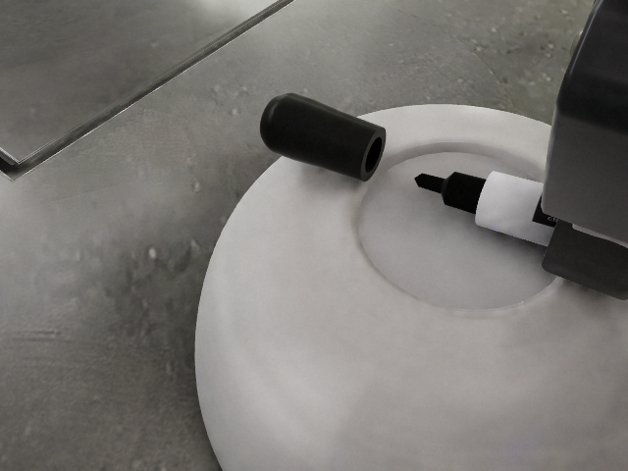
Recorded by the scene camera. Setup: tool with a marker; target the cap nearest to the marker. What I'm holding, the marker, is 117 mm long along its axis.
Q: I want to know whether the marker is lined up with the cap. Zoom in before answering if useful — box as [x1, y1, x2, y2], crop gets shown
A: [280, 70, 520, 310]
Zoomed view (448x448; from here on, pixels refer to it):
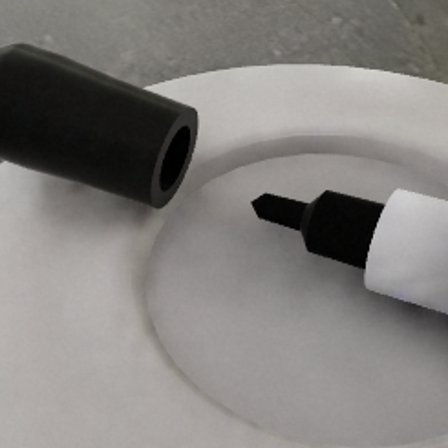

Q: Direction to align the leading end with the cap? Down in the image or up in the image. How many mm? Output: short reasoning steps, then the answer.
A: Leading end at (250, 202), cap at (175, 158)
Gap along the axis ≈ 12.5 mm
Pushed straight in, it lands at (176, 175)
Its miss has a component of 15.4 px down in the image
Scale that way ≈ 6.54 px/mm
Offset = 15.4 / 6.54 = 2.4 mm
So: 2.4 mm up

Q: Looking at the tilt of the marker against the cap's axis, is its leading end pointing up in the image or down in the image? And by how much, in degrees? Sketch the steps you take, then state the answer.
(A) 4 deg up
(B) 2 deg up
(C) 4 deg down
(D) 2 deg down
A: Leading end at (250, 202)
20 mm back along its center line: (377, 237)
If it were straight, that would be at (376, 247)
The difference has a component of 9.5 px up in the image
At about 6.93 px/mm, that's 9.5 / 6.93 = 1.4 mm
Its rear end leans asin(1.4 / 20) = 4° that way, so its leading end points down in the image
So: C

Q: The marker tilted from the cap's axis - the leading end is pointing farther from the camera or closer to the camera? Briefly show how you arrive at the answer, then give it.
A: Leading end at (250, 202)
20 mm back along its center line: (377, 237)
If it were straight, that would be at (376, 247)
The difference has a component of 1.5 px closer to the camera
At about 0.87 px/mm, that's 1.5 / 0.87 = 1.7 mm
Its rear end leans asin(1.7 / 20) = 5° that way, so its leading end points farther from the camera
So: farther

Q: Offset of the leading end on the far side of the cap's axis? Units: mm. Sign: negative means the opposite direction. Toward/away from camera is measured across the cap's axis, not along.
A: 3.7

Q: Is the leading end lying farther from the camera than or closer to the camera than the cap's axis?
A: farther
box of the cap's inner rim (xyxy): [159, 125, 190, 191]
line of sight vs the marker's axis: 72 deg
